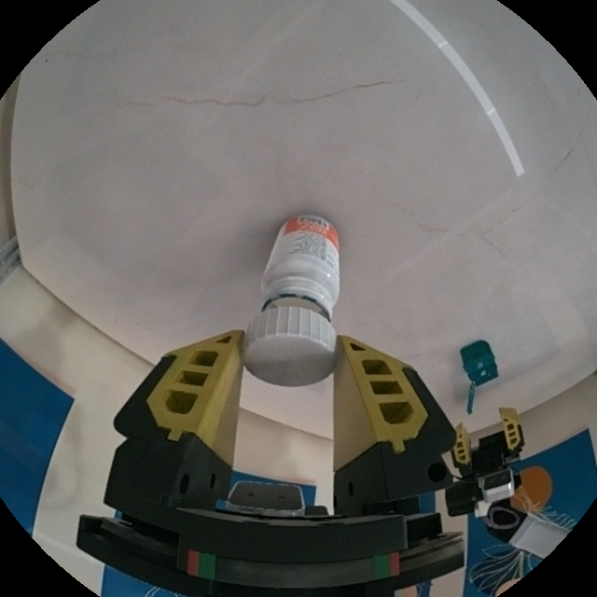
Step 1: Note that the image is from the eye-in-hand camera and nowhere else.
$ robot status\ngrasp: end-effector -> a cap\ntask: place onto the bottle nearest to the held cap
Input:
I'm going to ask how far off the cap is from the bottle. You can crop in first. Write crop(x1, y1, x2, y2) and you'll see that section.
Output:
crop(220, 250, 380, 410)
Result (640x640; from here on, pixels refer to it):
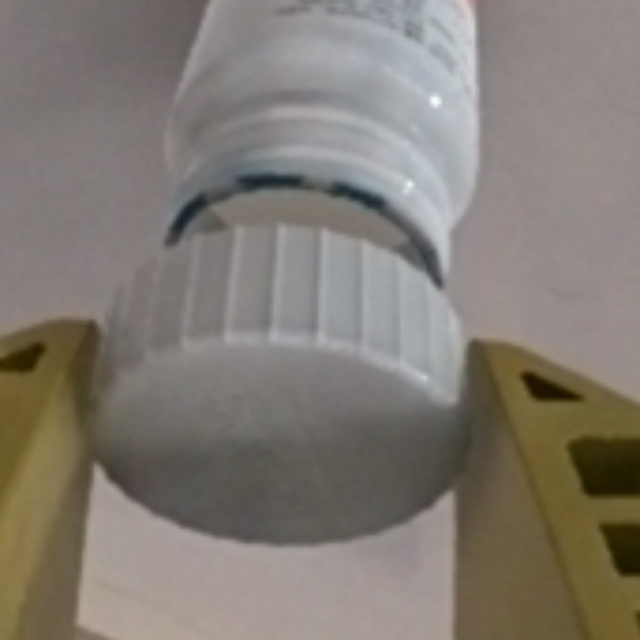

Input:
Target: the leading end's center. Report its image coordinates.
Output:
[282, 352]

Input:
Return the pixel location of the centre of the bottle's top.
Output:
[300, 279]

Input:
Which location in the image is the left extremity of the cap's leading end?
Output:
[103, 332]

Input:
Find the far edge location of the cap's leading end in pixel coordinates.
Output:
[267, 450]

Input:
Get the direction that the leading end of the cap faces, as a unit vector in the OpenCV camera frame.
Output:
[0.03, -0.66, 0.75]

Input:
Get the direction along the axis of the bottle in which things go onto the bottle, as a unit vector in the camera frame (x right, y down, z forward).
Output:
[0.11, -0.70, 0.71]

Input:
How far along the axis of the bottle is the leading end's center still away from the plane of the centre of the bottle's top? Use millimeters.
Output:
11.7 mm

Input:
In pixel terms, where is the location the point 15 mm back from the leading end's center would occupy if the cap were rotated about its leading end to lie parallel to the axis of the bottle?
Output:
[264, 462]

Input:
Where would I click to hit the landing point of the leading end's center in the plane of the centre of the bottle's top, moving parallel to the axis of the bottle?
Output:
[295, 277]

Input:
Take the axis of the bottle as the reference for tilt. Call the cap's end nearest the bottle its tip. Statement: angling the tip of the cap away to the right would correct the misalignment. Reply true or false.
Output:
true

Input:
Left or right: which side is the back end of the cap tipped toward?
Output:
Right

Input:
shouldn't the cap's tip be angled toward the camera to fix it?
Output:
yes

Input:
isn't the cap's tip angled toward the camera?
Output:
no
